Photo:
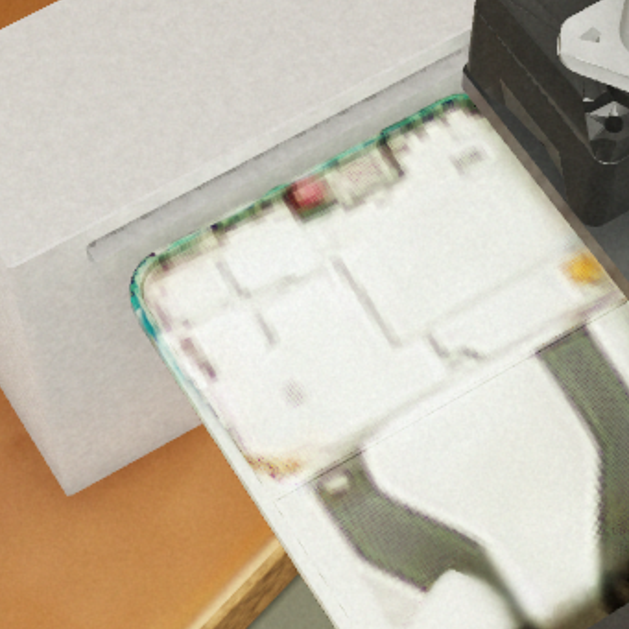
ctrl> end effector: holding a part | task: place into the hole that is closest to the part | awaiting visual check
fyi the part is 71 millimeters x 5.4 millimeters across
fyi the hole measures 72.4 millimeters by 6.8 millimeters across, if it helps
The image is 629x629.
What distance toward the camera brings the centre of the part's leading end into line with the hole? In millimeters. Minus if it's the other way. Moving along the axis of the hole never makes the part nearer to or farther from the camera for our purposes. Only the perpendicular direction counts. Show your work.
Leading end at (299, 179), hole at (283, 152)
Gap along the axis ≈ 1.0 mm
Pushed straight in, it lands at (296, 174)
Its miss has a component of 25.2 px away from the camera
Scale that way ≈ 2.81 px/mm
Offset = 25.2 / 2.81 = 9.0 mm
Final answer: 9.0
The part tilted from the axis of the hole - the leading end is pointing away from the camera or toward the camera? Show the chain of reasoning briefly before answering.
If it were straight, the part would be seen about 63° from end-on
It's seen about 67° from end-on
Its rear end leans 67 - 63 = 4° away from the camera, so its leading end points toward the camera
Final answer: toward
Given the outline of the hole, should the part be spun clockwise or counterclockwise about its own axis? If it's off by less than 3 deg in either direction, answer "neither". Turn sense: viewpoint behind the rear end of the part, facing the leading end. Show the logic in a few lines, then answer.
Across its leading end, its midline runs from (131, 268) to (461, 92)
Matched to the hole, that would run from (131, 269) to (462, 91)
So it's rolled about 1° clockwise
Final answer: neither
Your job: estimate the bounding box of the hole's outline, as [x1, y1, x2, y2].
[85, 41, 473, 265]
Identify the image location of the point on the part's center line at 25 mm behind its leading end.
(381, 296)
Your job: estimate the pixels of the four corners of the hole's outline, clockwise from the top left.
(85, 244), (473, 41), (471, 64), (90, 265)
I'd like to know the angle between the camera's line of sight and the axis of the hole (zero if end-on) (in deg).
63
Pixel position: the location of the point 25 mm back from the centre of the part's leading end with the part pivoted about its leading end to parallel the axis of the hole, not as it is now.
(380, 293)
